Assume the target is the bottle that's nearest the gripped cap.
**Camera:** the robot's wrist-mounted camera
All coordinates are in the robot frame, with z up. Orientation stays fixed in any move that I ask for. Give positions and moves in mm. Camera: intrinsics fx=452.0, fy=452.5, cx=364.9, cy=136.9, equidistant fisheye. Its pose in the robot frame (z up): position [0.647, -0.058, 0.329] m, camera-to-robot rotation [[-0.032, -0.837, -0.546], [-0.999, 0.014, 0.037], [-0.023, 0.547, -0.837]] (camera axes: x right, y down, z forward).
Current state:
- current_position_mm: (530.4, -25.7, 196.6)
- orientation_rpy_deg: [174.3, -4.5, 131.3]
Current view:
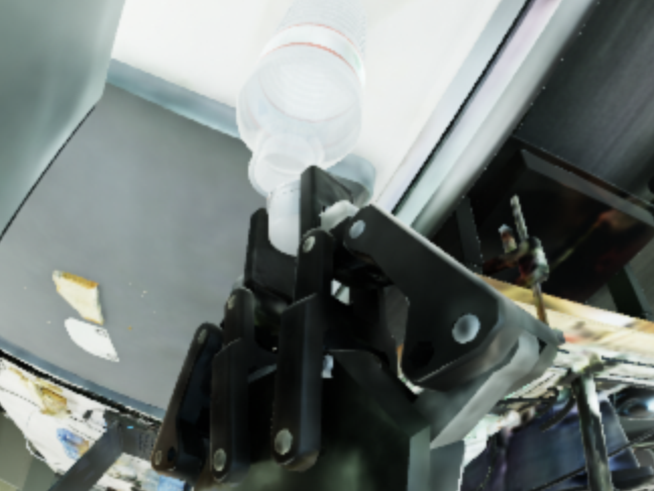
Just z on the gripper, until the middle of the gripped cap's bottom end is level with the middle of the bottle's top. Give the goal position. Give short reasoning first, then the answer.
Now at (530.4, -25.7, 196.6)
Move by (0.0, 0.0, -3.8)
x: 530.4 + 0.0 = 530.4
y: -25.7 + 0.0 = -25.7
z: 196.6 - 3.8 = 192.8
Final answer: (530.4, -25.7, 192.8)
